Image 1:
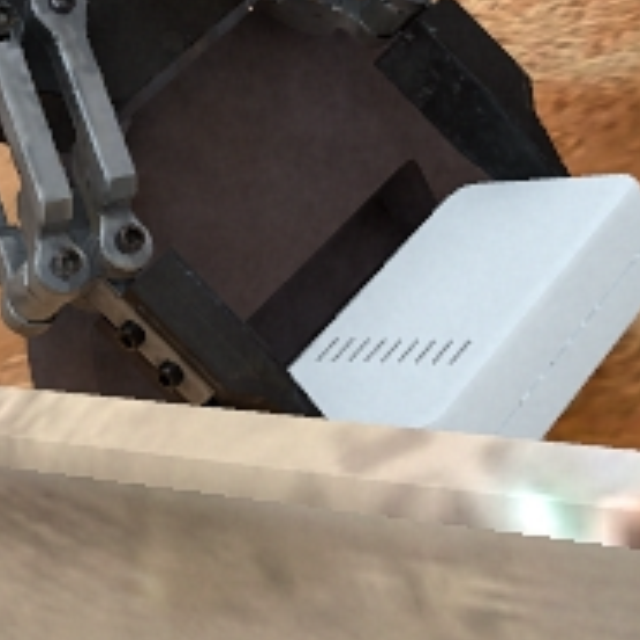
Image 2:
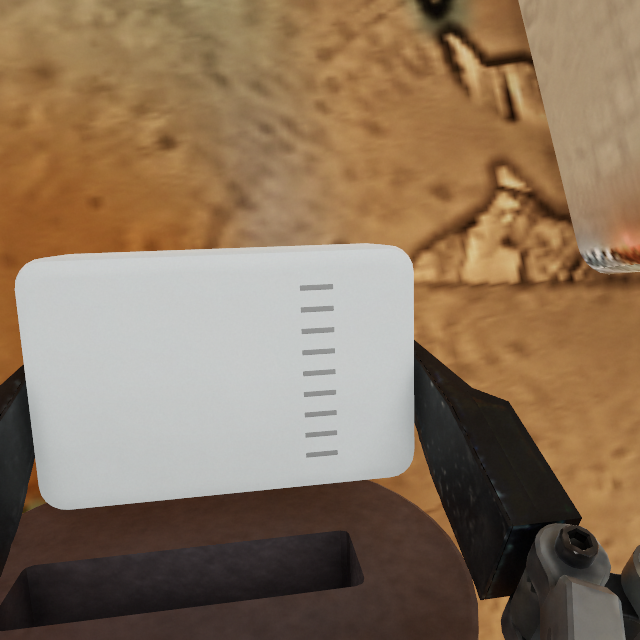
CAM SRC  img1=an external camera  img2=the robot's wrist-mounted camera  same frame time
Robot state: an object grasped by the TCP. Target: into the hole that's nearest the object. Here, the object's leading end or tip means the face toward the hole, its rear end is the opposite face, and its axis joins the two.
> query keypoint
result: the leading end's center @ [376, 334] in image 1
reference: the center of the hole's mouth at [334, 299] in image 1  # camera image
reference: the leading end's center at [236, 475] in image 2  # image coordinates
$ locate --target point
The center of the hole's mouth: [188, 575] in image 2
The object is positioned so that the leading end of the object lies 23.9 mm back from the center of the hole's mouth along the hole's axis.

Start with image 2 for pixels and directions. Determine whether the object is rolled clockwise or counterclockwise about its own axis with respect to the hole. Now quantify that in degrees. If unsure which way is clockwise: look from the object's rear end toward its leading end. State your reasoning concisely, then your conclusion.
Across its leading end, its midline runs from [64, 491] to [394, 459]
Matched to the hole, that would run from [65, 490] to [395, 460]
So it's rolled about 1° counterclockwise
=> 1° counterclockwise

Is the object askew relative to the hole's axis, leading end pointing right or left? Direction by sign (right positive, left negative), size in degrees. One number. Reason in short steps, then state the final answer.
Leading end at [236, 475]
50 mm back along its center line: [224, 258]
If it were straight, that would be at [221, 259]
The difference has a component of 2.4 px right
At about 4.66 px/mm, that's 2.4 / 4.66 = 0.5 mm
Its rear end leans asin(0.5 / 50) = 1° that way, so its leading end points left
=> -1

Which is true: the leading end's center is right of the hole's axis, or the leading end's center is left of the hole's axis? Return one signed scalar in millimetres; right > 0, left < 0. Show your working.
Leading end at [236, 475], hole at [188, 575]
Gap along the axis ≈ 23.9 mm
Pushed straight in, it lands at [243, 568]
Its miss has a component of 56.1 px right
Scale that way ≈ 4.32 px/mm
Offset = 56.1 / 4.32 = 13.0 mm
=> 13.0
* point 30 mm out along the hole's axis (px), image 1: [431, 296]
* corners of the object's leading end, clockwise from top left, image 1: [452, 187], [493, 266], [292, 497], [242, 413]
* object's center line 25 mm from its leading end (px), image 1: [464, 335]
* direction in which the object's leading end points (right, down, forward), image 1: [-0.71, 0.07, 0.70]
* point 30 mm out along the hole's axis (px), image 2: [177, 455]
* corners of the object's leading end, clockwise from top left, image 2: [77, 471], [382, 443], [408, 479], [49, 515]
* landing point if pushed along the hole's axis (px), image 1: [299, 335]
